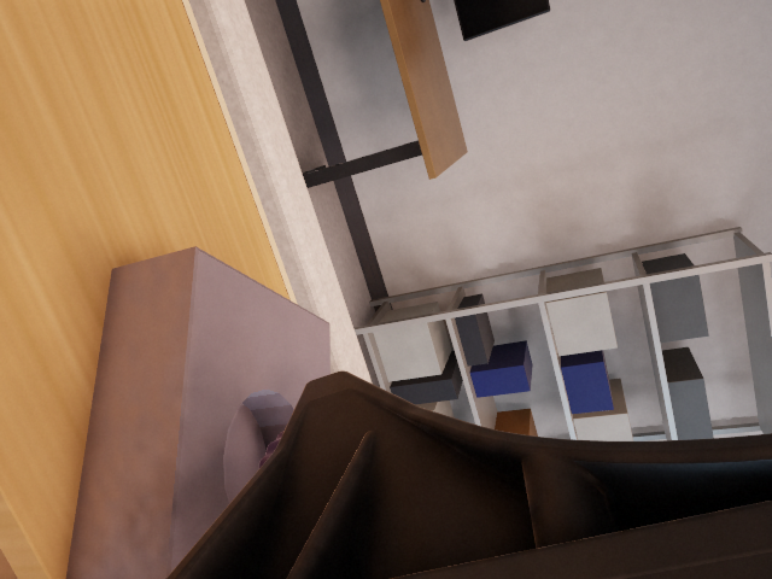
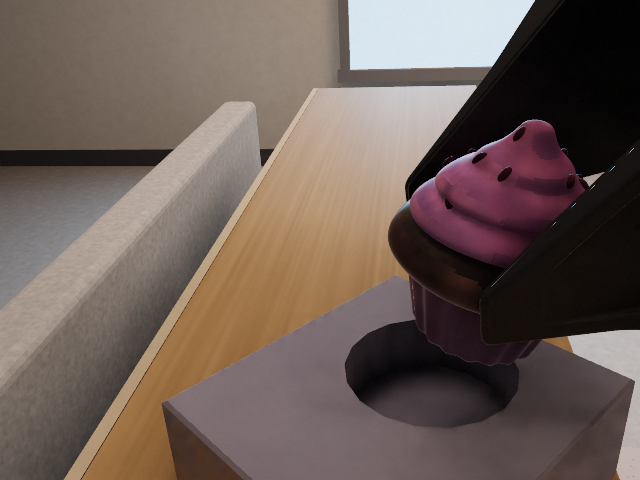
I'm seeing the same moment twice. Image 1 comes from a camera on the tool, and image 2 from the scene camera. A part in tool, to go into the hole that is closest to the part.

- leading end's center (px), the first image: (291, 483)
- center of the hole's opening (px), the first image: (270, 462)
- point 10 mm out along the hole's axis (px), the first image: (297, 460)
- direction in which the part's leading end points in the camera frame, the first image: [-0.84, 0.17, 0.52]
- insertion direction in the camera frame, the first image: [-0.92, 0.19, 0.35]
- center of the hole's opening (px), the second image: (430, 367)
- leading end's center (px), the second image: (472, 327)
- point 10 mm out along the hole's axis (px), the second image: (431, 336)
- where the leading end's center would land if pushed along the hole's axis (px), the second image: (469, 367)
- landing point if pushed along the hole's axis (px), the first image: (255, 486)
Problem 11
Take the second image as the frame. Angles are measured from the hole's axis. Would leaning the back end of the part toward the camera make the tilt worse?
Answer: Yes
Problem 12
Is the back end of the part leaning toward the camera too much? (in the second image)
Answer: Yes
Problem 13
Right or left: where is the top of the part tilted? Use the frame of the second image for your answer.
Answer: right
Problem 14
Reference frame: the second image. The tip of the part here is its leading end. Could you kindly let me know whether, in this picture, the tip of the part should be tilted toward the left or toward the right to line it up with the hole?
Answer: The tip should be tilted toward the right.
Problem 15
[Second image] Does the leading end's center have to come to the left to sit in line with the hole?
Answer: yes
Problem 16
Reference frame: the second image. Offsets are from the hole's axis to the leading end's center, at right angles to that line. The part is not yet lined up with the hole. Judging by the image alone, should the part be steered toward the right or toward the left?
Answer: Toward the left
